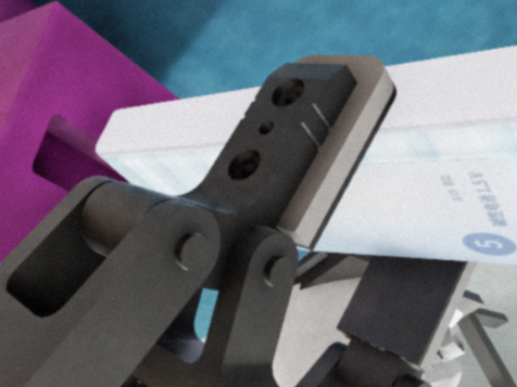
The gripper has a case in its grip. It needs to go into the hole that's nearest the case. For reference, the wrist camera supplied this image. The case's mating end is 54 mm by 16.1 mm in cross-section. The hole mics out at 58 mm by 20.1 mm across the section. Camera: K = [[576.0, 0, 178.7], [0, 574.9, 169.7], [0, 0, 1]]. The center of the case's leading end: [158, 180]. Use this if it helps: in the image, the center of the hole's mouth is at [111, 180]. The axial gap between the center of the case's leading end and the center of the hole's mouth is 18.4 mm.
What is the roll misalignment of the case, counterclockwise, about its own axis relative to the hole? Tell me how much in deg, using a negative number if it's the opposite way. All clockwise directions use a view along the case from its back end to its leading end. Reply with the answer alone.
-9

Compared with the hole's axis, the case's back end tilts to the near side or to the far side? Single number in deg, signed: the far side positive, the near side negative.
+1

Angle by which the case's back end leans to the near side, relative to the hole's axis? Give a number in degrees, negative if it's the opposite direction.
-1

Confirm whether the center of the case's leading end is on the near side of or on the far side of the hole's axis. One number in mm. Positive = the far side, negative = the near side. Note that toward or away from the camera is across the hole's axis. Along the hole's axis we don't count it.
+3.8

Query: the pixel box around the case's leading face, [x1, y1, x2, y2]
[90, 108, 213, 243]

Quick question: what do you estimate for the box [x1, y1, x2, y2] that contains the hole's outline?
[29, 110, 175, 239]

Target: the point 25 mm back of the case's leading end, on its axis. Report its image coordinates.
[220, 179]

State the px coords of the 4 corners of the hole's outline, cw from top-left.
[53, 110], [175, 188], [160, 239], [29, 170]

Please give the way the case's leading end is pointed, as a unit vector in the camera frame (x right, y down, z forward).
[-0.73, 0.03, 0.68]

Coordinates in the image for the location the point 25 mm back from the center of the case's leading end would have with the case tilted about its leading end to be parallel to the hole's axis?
[220, 179]

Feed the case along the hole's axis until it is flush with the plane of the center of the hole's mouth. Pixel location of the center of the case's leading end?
[119, 181]
